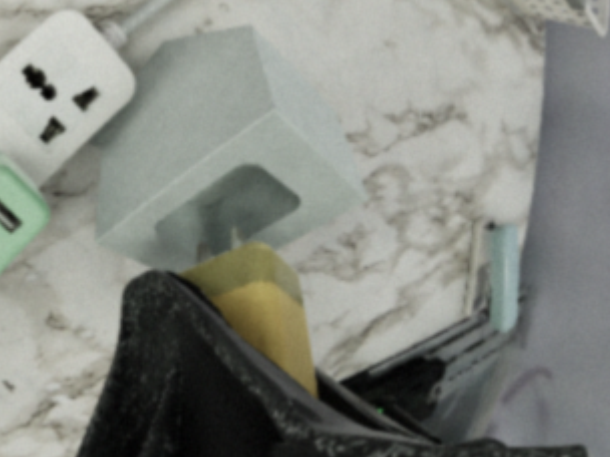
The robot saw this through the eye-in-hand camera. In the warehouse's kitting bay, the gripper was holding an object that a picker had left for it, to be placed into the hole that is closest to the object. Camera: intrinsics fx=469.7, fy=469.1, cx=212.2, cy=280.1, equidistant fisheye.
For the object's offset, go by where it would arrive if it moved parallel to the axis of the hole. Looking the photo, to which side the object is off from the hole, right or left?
Left
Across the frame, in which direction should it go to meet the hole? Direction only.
right
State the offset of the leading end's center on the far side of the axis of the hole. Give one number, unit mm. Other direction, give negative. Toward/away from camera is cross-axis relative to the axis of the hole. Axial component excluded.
-0.7
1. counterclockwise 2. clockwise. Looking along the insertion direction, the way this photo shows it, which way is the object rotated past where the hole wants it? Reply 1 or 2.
2
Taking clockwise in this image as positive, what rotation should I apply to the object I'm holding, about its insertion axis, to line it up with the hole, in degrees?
-8°
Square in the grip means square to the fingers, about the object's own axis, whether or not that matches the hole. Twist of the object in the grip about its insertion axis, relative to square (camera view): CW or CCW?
CW
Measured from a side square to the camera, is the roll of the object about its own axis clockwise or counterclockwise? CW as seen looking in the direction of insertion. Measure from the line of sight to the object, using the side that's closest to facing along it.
counterclockwise
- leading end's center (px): (219, 236)
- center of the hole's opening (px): (226, 216)
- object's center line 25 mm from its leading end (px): (224, 305)
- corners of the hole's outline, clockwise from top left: (146, 229), (249, 157), (307, 203), (208, 261)
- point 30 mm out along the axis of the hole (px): (236, 295)
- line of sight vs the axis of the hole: 52°
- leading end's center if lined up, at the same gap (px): (228, 236)
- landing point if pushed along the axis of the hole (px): (217, 215)
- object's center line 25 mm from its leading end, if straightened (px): (227, 305)
